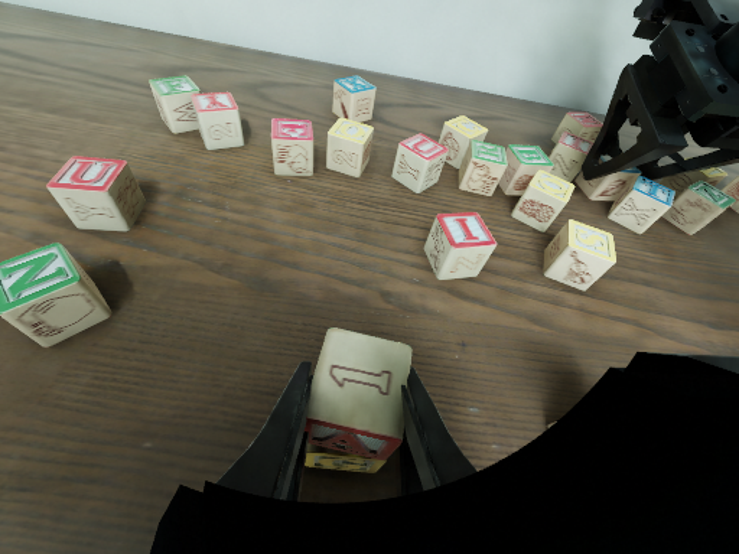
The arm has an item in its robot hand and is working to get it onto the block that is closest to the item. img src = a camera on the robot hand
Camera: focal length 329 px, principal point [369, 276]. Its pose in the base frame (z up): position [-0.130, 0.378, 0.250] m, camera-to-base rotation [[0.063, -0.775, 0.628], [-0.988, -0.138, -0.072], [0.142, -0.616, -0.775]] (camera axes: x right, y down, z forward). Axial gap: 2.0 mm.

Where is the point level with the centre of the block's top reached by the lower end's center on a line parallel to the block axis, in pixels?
[351, 410]
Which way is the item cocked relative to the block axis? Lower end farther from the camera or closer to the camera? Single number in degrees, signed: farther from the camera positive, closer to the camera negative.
-1
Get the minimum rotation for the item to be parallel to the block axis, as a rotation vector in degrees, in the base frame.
[0, -1, 0]
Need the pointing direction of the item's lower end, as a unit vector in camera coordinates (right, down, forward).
[-0.15, 0.62, 0.77]
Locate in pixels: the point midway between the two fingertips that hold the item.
[355, 373]
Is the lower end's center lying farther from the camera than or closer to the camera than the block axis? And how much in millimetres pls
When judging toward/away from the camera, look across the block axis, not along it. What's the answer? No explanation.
Farther, 0.7 mm
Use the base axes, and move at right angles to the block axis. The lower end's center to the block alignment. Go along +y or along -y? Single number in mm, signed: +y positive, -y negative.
+0.4
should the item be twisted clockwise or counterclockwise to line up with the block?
counterclockwise
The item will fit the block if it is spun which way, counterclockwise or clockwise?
counterclockwise
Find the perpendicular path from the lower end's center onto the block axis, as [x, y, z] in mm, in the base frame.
[-0.7, 0.4, 0.0]
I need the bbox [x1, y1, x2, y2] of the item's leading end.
[302, 363, 394, 461]
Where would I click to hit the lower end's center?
[352, 408]
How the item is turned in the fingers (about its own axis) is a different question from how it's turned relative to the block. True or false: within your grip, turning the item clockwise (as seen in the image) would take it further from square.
True
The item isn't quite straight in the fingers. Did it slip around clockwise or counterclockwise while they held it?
It slipped around clockwise, 10 degrees.
